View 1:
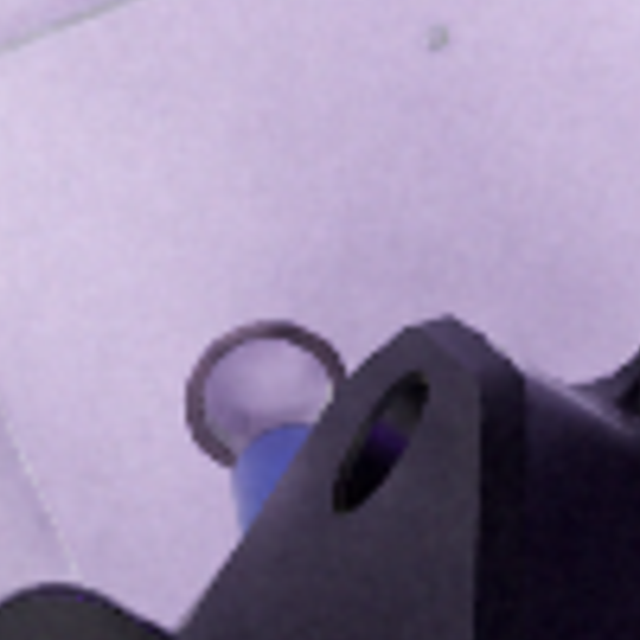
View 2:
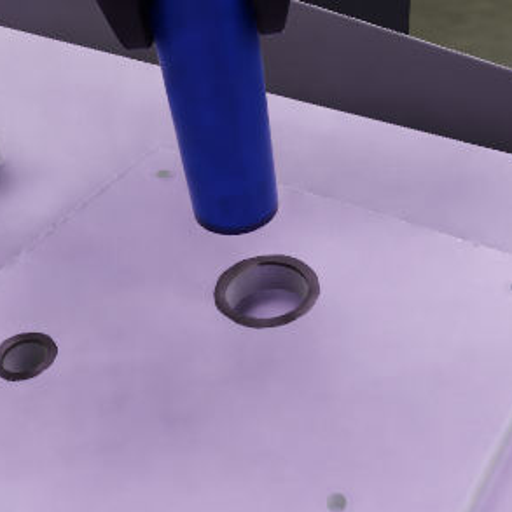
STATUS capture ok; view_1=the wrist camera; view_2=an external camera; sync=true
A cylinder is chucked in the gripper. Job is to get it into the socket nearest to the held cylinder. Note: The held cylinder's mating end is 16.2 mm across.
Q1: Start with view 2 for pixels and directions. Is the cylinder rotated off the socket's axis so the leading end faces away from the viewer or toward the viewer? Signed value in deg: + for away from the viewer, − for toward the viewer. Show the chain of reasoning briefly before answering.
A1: Leading end at [236, 208]
30 mm back along its center line: [212, 64]
If it were straight, that would be at [214, 57]
The difference has a component of 6.0 px toward the viewer
At about 2.9 px/mm, that's 6.0 / 2.9 = 2.1 mm
Its tail end leans asin(2.1 / 30) = 4° that way, so its leading end points away from the viewer
Answer: 4
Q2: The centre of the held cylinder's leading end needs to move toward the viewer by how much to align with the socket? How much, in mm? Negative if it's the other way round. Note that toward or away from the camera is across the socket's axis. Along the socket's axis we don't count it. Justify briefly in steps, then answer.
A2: View 2: leading end at [236, 208], socket at [266, 288]
View 1: leading end at [295, 483], socket at [268, 402]
Let g be the gap along the axis, d the offset away from view 2's camera, and s the offset to the right in view 2
s ≈ -3.8 mm
In view 2 it looks 15.8 mm out along the axis: 0.74 g + 0.67 d + 0.01 s = 15.8
In view 1 it looks 1.8 mm across the axis (right is positive): -0.62 d - 0.79 s = 1.8
Solving: g = 19.6 mm, d = 1.9 mm
Answer: 1.9
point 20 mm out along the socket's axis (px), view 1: [276, 458]
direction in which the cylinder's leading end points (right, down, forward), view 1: [-0.15, -0.19, 0.97]
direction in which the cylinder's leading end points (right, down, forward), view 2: [0.07, 0.64, 0.76]
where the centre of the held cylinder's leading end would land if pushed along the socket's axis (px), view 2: [247, 285]
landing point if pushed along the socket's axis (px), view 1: [285, 427]
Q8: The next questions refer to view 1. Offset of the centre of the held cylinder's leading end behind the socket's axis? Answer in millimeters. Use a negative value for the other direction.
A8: 3.9
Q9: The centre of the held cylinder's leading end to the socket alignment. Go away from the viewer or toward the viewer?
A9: toward
